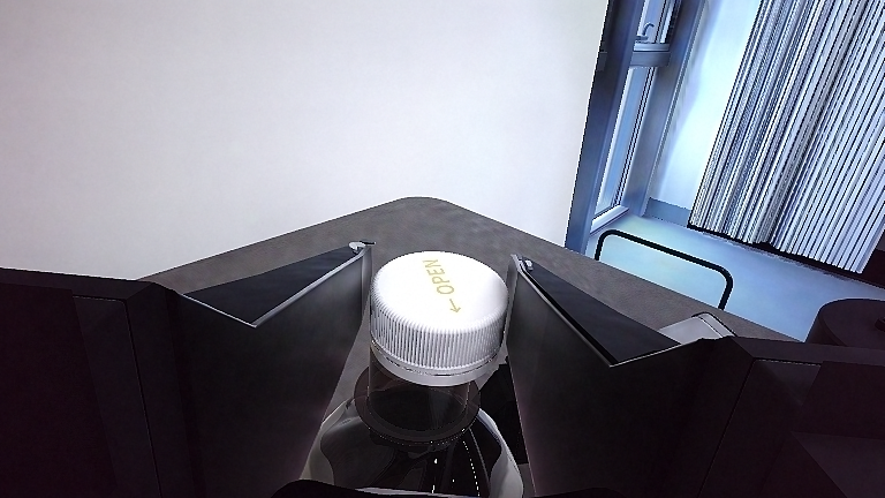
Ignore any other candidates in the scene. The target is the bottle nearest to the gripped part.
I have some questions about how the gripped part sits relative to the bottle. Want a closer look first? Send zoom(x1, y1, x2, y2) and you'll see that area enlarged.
zoom(330, 250, 530, 450)
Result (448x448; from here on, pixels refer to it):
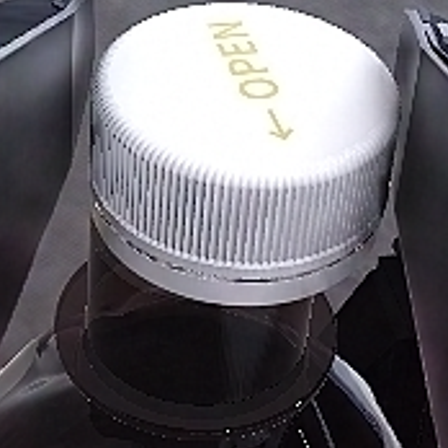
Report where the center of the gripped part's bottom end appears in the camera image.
[236, 198]
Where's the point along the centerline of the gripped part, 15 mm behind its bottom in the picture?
[248, 78]
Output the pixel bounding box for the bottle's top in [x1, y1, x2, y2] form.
[90, 153, 322, 305]
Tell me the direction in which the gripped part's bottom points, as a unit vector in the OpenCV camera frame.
[-0.08, 0.86, 0.50]
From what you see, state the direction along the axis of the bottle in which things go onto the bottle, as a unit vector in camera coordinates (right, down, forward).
[-0.10, 0.89, 0.45]
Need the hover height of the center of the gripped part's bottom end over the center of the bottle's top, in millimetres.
4 mm
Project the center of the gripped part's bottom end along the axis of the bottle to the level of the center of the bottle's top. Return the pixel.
[233, 226]
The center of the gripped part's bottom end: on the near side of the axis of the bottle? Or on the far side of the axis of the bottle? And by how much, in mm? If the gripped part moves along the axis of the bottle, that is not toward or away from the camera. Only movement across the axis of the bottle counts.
0 mm
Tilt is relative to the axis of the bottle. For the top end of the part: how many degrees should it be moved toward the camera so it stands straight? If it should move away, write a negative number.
-3.3°
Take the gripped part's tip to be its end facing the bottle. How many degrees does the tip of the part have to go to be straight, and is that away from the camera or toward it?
3.3°, toward the camera
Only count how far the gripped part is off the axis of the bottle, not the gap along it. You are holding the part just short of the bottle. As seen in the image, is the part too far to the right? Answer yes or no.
Yes
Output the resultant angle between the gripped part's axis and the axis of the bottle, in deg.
3.4°
